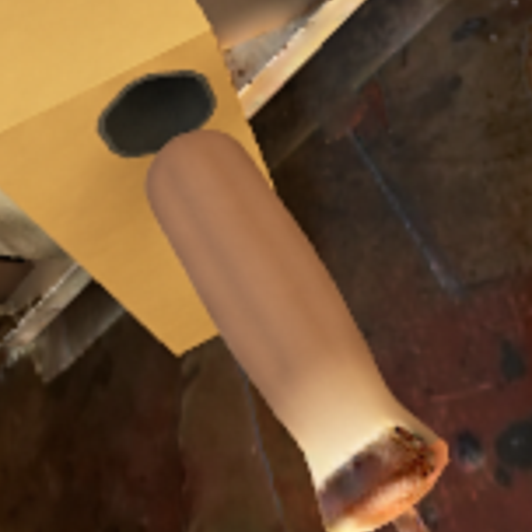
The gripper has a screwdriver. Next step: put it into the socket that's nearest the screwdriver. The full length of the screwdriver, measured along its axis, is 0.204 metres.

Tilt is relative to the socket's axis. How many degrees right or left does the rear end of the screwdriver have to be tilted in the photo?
5.2° left.
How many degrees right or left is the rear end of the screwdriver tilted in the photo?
5.2° right.
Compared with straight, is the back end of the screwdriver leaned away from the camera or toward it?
Away from the camera
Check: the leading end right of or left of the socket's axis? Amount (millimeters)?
1.6 mm right
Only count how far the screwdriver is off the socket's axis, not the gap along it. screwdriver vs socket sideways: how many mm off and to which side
1.6 mm, right
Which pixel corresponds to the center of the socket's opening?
(158, 115)
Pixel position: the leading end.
(182, 152)
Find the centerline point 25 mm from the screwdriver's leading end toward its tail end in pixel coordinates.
(225, 221)
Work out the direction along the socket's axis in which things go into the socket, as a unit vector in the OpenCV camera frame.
[-0.42, -0.71, 0.57]
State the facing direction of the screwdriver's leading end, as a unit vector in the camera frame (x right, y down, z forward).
[-0.52, -0.72, 0.47]
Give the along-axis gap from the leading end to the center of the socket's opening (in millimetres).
16.4
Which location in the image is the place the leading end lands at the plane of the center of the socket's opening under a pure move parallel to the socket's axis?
(163, 112)
